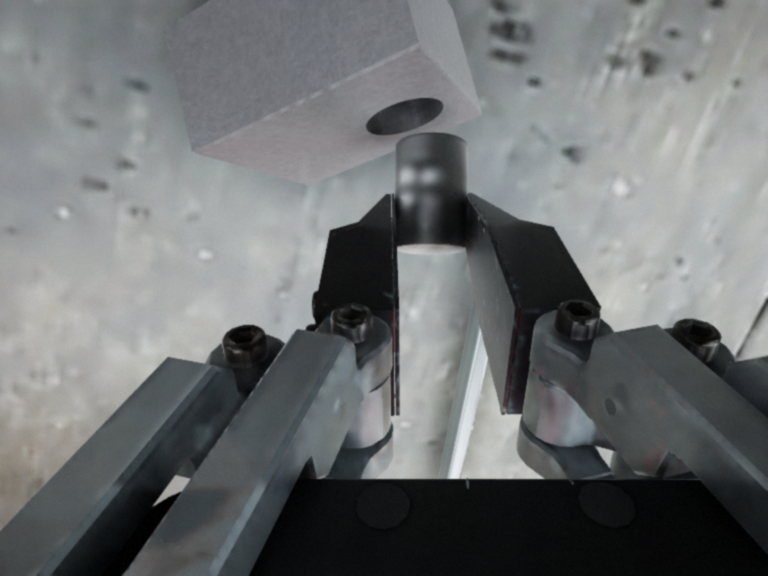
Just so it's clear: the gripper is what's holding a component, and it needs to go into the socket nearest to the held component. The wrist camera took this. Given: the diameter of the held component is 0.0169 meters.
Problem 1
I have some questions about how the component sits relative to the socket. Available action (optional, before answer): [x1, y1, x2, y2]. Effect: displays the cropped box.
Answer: [280, 0, 560, 280]
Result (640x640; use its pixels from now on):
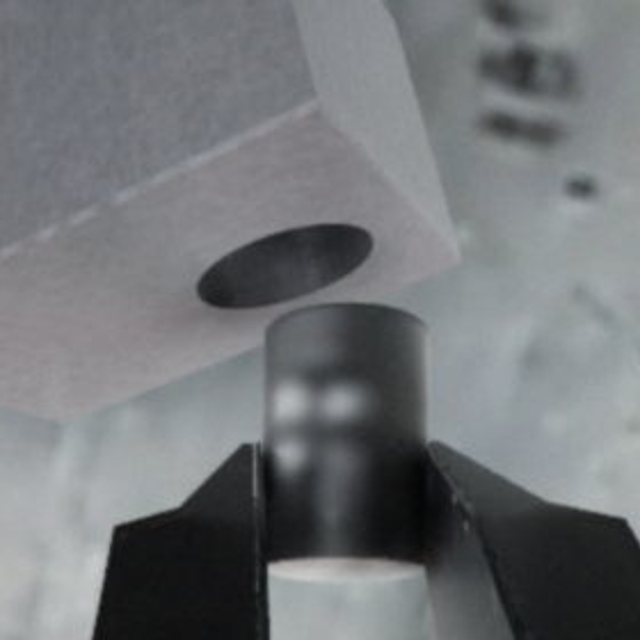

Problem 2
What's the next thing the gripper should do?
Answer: Swing the component's back end 15° to the right, pivoting on its leading end. Shift the component 4.4 mm to the left and 2.2 mm toward the viewer. Then slide it straight in.

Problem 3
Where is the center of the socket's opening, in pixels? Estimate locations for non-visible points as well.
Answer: (285, 268)

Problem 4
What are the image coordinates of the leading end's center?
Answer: (346, 329)

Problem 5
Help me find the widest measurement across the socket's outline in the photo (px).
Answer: 184 px

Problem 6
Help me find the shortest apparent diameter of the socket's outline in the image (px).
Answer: 68 px

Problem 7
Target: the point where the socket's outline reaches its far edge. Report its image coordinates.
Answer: (294, 299)

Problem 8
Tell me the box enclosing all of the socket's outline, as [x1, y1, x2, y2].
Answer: [196, 223, 372, 308]

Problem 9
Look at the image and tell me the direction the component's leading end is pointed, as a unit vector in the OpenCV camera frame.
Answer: [0.02, -1.00, 0.07]

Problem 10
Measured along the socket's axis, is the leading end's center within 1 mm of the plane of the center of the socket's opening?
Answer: no

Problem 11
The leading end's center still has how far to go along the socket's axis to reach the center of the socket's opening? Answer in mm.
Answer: 7.2 mm

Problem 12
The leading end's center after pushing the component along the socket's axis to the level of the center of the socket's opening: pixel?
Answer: (328, 263)
